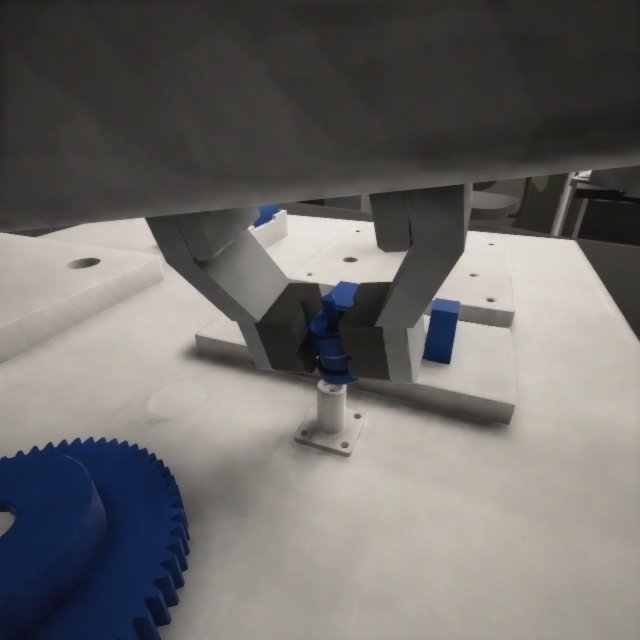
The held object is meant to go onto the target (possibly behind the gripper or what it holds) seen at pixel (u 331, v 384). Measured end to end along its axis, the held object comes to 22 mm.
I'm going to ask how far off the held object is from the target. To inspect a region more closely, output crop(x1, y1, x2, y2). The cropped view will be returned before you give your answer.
crop(260, 260, 440, 440)
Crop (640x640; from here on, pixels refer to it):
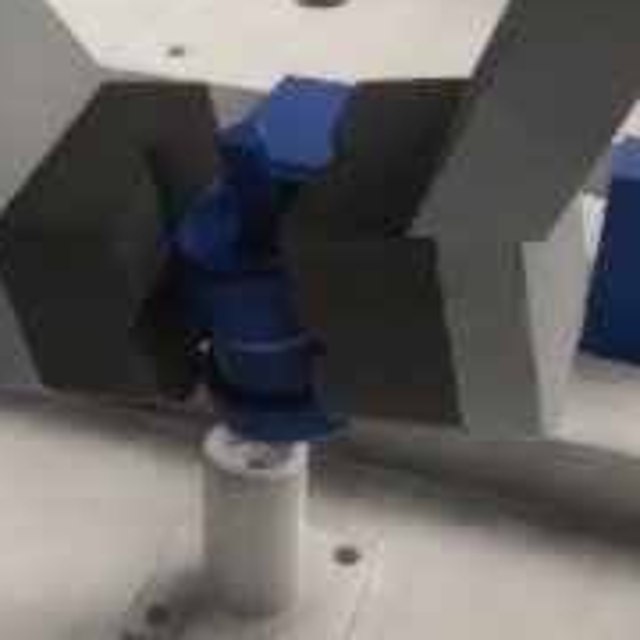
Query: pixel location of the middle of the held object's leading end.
(297, 383)
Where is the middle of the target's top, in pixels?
(255, 444)
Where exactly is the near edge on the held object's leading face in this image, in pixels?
(299, 447)
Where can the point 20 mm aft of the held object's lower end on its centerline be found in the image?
(244, 154)
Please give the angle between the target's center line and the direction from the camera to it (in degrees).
52 degrees
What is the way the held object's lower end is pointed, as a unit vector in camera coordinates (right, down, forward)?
[0.21, 0.82, 0.53]
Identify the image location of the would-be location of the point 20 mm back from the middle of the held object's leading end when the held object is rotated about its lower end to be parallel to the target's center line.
(305, 137)
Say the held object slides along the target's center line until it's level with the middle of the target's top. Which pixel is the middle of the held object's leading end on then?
(295, 474)
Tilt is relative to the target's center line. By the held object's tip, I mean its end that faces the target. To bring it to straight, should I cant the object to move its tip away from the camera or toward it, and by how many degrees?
Tip toward the camera, 5°
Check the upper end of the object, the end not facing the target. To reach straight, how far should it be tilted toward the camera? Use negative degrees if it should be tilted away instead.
-5°
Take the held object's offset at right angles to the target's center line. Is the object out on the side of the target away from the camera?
No
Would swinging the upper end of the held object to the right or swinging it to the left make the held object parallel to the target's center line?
Right
